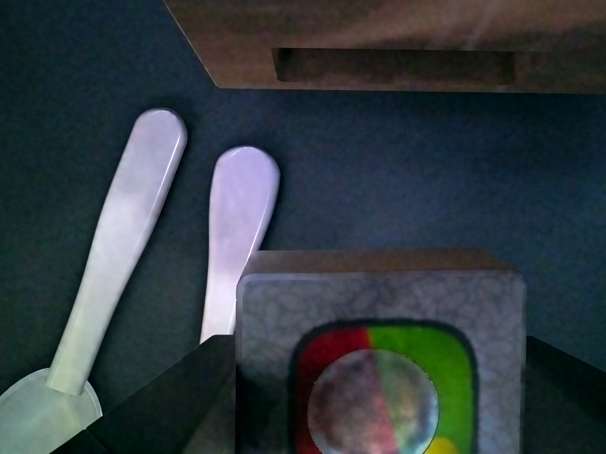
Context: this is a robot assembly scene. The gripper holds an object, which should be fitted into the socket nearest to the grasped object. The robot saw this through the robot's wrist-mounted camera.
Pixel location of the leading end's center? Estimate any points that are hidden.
[375, 256]

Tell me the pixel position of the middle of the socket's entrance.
[403, 68]

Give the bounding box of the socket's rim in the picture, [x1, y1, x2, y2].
[270, 47, 556, 85]

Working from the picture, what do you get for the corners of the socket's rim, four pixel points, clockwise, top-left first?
[270, 47], [556, 51], [511, 85], [277, 82]

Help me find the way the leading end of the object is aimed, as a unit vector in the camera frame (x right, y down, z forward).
[0.00, -1.00, -0.07]

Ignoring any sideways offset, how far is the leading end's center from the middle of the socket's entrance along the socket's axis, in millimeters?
28 mm

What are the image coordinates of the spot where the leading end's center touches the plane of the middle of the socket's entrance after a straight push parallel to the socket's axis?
[376, 56]

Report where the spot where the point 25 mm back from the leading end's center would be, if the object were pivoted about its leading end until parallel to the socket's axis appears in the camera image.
[373, 438]

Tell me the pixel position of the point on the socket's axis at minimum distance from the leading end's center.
[402, 256]

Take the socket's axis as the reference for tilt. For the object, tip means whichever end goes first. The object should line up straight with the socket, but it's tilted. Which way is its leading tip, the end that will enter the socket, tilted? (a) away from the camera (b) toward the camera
b

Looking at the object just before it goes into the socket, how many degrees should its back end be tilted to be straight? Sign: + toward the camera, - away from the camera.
+7°

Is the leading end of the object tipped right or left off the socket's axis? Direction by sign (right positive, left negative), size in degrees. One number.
0

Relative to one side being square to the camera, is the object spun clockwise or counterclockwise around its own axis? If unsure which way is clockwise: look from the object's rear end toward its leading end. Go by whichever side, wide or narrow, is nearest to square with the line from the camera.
Clockwise

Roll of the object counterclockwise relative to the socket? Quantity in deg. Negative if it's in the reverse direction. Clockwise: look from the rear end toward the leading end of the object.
-1

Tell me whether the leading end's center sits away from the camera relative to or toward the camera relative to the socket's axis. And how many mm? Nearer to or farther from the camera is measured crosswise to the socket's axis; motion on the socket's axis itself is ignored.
Toward, 8 mm

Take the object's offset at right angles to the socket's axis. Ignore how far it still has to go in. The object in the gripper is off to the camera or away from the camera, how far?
To the camera, 8 mm.

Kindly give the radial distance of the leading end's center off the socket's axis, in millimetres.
9 mm
